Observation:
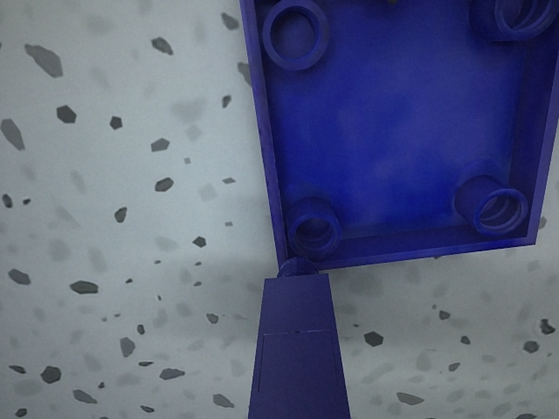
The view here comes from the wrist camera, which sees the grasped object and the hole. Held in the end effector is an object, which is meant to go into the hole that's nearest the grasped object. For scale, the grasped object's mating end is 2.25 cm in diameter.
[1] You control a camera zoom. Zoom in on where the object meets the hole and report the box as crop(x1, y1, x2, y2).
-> crop(200, 170, 430, 400)
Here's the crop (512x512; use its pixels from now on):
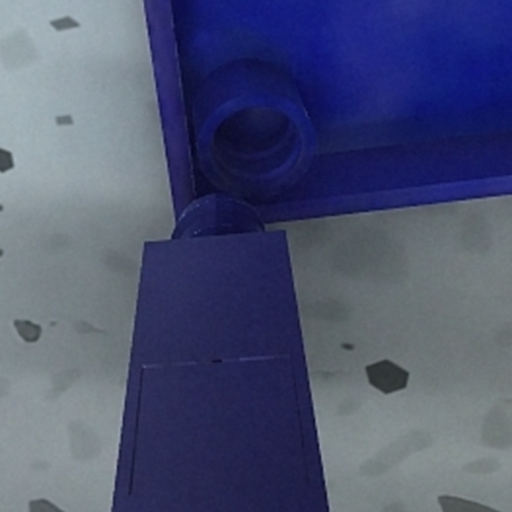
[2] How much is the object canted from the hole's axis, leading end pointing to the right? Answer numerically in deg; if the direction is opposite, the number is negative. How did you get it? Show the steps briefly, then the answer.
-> Leading end at (220, 227)
50 mm back along its center line: (224, 375)
If it were straight, that would be at (240, 376)
The difference has a component of 16.0 px to the left
At about 5.28 px/mm, that's 16.0 / 5.28 = 3.0 mm
Its tail end leans asin(3.0 / 50) = 3° that way, so its leading end points to the right
Answer: 3
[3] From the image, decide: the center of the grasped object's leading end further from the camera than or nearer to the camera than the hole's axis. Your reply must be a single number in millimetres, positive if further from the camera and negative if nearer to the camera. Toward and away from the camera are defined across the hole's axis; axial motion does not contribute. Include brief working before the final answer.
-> Leading end at (220, 227), hole at (256, 147)
Gap along the axis ≈ 29.1 mm
Pushed straight in, it lands at (212, 169)
Its miss has a component of 13.2 px further from the camera
Scale that way ≈ 3.17 px/mm
Offset = 13.2 / 3.17 = 4.2 mm
Answer: 4.2
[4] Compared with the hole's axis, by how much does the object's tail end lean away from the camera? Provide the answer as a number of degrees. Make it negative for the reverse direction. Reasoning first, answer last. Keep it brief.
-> If it were straight, the object would be seen about 34° from end-on
It's seen about 33° from end-on
Its tail end leans 34 - 33 = 1° nearer to the camera, so its leading end points further from the camera
Answer: -1
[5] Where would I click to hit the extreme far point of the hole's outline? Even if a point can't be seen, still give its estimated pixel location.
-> (263, 186)
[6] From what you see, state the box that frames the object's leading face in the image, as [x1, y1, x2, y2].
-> [178, 191, 262, 262]
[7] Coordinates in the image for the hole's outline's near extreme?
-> (248, 106)
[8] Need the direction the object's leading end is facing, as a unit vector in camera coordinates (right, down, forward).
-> [0.03, -0.40, 0.92]
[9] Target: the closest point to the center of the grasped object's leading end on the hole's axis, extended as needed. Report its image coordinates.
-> (270, 204)
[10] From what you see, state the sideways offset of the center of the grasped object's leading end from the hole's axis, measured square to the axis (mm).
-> 13.7
